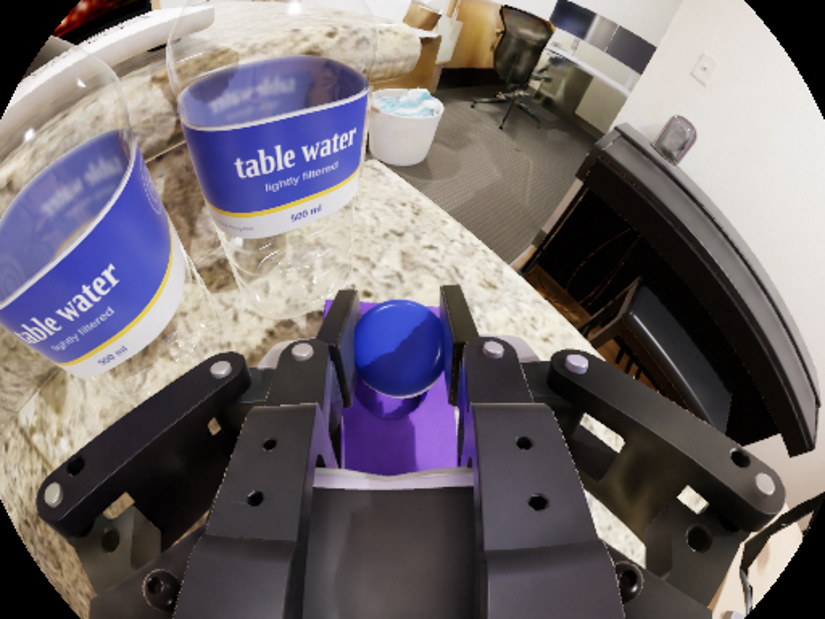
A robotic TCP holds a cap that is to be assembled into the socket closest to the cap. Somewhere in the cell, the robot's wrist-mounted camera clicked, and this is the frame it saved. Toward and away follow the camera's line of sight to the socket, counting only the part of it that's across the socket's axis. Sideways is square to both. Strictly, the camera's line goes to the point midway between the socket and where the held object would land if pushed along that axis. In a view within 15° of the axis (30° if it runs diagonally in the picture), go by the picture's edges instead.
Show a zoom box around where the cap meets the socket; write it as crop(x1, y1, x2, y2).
crop(300, 250, 490, 440)
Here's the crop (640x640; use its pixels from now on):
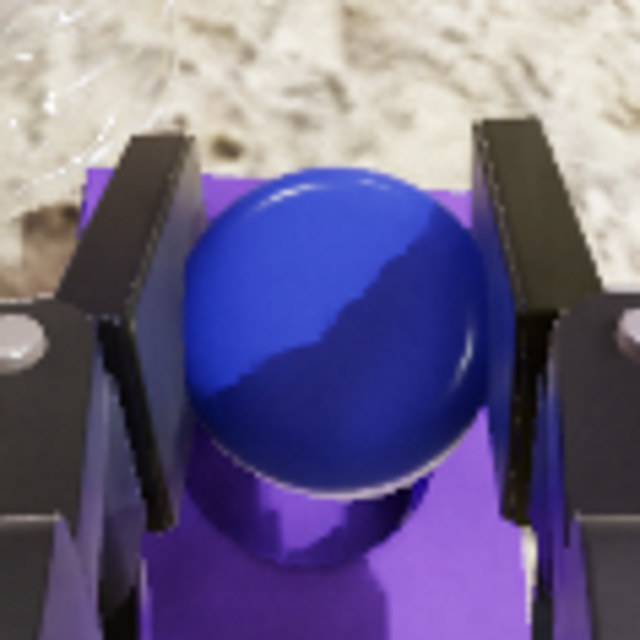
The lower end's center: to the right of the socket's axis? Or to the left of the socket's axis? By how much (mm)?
0 mm
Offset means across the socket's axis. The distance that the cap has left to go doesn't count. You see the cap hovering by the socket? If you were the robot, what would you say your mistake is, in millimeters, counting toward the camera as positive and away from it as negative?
-3 mm
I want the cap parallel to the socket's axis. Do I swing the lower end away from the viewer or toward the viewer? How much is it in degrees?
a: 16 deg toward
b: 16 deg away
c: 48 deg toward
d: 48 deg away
a
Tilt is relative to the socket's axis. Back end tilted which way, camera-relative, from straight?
Toward the camera.
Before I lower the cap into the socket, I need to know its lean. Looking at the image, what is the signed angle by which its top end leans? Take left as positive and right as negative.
6°
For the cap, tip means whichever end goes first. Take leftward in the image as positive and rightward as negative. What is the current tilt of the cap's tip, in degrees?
-6°
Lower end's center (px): (342, 352)
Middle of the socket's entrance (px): (306, 434)
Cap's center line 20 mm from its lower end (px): (332, 316)
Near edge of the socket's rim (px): (254, 553)
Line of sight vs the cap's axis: 9 deg
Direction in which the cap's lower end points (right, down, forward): [0.01, 0.30, 0.96]
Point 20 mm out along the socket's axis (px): (330, 378)
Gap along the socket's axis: 21 mm
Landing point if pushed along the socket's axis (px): (316, 413)
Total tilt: 17 deg
